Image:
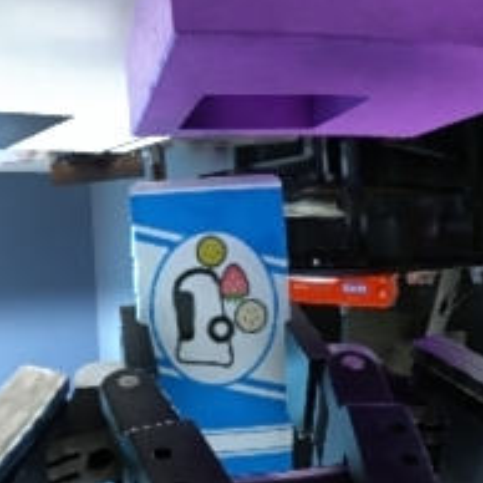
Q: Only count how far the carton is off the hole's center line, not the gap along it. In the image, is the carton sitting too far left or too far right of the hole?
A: Left

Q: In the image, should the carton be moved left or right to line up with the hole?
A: Right

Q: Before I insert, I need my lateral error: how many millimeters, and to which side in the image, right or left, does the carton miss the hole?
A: 19.7 mm, left

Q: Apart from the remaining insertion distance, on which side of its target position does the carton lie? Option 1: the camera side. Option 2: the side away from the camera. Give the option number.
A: 2

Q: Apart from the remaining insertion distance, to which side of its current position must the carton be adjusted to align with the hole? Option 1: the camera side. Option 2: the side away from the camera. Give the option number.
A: 1
